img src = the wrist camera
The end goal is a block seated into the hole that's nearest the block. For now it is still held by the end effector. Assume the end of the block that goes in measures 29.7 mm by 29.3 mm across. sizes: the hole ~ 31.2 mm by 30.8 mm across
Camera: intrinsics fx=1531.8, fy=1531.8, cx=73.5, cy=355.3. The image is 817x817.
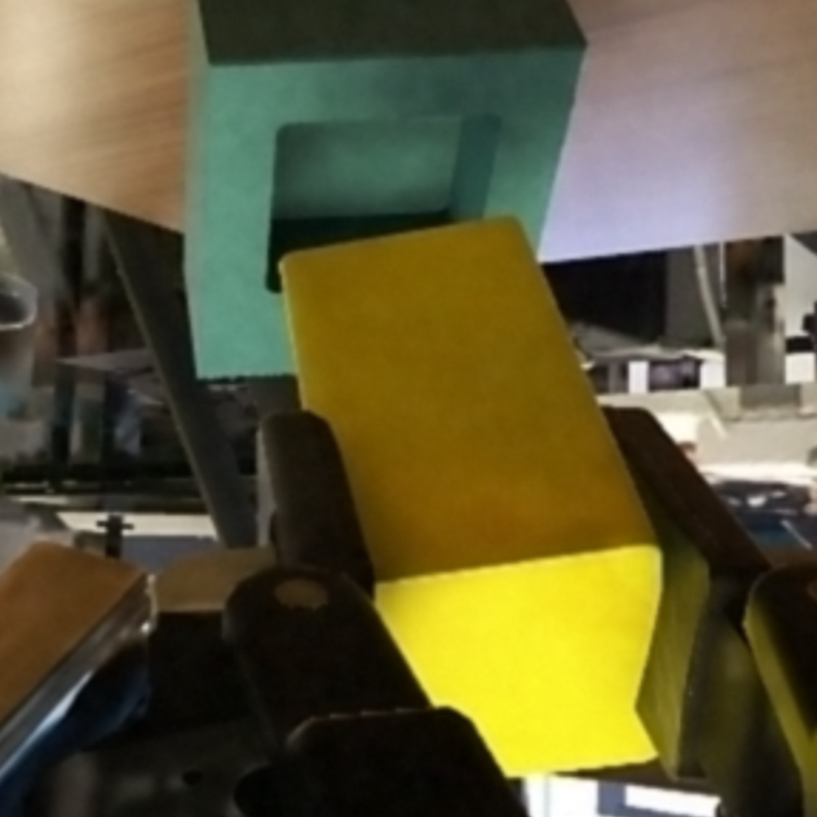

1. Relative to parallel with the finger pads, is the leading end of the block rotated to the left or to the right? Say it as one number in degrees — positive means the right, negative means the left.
-1
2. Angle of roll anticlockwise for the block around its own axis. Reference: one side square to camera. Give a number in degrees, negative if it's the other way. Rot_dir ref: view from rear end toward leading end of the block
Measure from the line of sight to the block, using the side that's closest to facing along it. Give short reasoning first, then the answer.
Across its leading end, its midline runs from [293, 349] to [526, 312]
Square to the camera, that would run from [296, 362] to [524, 299]
So it's rolled about 8° clockwise
Answer: -8
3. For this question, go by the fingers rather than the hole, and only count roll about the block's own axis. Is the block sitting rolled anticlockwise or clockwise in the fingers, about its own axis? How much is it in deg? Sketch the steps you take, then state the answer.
Across its leading end, its midline runs from [293, 349] to [526, 312]
Square in the fingers, that would run from [292, 332] to [525, 329]
So it's rolled about 11° anticlockwise
Answer: 11° anticlockwise
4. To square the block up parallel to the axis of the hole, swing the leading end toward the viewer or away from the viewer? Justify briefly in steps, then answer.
If it were straight, the block would be seen about 45° from end-on
It's seen about 36° from end-on
Its rear end leans 45 - 36 = 9° toward the viewer, so its leading end points away from the viewer
Answer: Toward
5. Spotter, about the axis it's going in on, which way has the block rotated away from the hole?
Counterclockwise
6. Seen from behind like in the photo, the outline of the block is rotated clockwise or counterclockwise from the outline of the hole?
counterclockwise
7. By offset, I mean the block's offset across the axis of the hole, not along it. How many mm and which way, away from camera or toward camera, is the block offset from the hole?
4.9 mm toward the camera.
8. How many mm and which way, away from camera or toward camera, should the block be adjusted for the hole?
4.9 mm away from the camera.
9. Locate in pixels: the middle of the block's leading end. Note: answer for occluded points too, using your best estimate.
[408, 331]
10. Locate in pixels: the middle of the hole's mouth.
[378, 208]
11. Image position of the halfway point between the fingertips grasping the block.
[447, 491]
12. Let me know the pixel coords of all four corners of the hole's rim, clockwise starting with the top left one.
[276, 123], [504, 113], [470, 284], [264, 293]
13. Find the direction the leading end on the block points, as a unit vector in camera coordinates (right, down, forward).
[0.02, -0.57, 0.82]
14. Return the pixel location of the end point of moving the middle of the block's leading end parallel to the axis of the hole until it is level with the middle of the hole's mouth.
[368, 183]
